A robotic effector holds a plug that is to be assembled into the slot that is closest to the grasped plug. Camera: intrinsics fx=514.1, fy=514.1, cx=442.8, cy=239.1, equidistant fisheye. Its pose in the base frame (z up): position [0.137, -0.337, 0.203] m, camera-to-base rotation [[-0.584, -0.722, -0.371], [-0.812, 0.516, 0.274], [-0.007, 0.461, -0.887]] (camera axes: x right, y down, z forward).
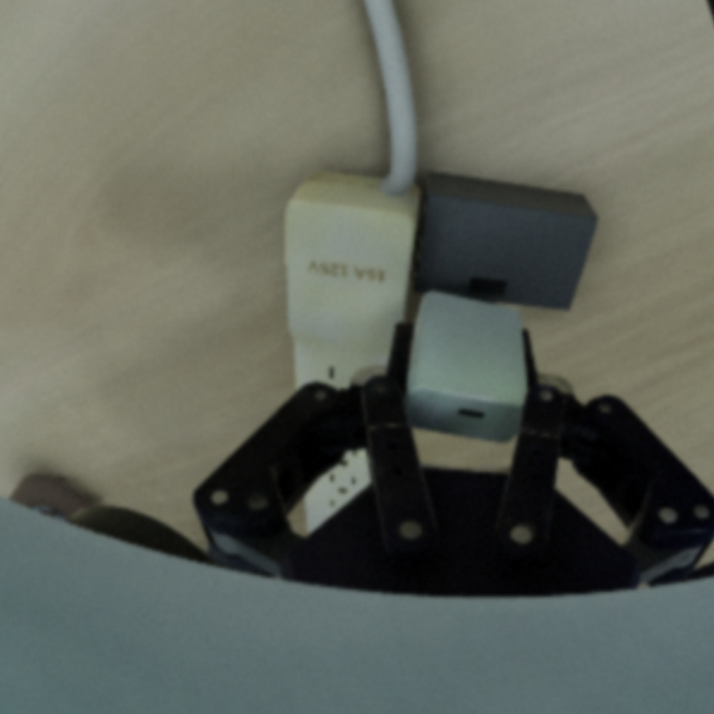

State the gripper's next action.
Swing the plug's tail end 2 degrees to the right and 5 degrees nearer to the camera, pivoting on its leading end. Turn it 6 degrees anticlockwise, as seen from its tail end. Move the plug 8 mm to the right and 1 mm nearer to the camera. Then slide it straight in.
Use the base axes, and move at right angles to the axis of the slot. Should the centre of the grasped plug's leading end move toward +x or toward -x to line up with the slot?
-x
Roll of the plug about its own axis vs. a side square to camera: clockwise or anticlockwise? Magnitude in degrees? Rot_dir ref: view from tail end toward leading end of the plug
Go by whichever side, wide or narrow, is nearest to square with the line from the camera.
16 degrees clockwise
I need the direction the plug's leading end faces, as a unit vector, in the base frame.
[0.05, -0.08, -1.00]
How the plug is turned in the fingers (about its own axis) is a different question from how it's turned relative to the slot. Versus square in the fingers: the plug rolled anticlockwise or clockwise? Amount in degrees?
12 degrees clockwise
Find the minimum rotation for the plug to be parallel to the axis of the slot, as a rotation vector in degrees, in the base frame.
[5, 3, 0]
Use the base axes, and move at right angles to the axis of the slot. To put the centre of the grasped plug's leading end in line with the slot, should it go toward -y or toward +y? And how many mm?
8 mm -y
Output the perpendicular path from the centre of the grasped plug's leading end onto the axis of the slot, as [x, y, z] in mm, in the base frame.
[-3.2, -7.9, 0.0]
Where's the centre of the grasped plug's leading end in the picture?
(467, 294)
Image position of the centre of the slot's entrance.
(487, 286)
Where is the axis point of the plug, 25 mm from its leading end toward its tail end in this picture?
(467, 337)
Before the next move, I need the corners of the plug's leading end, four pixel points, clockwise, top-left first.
(453, 285), (486, 292), (482, 304), (449, 296)
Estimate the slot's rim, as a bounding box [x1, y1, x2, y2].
[468, 276, 507, 296]
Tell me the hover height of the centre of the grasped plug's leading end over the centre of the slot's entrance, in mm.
3
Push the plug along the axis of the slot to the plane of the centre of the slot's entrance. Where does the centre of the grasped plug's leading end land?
(467, 290)
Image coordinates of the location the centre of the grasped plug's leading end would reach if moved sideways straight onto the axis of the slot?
(488, 290)
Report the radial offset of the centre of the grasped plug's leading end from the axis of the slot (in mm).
9
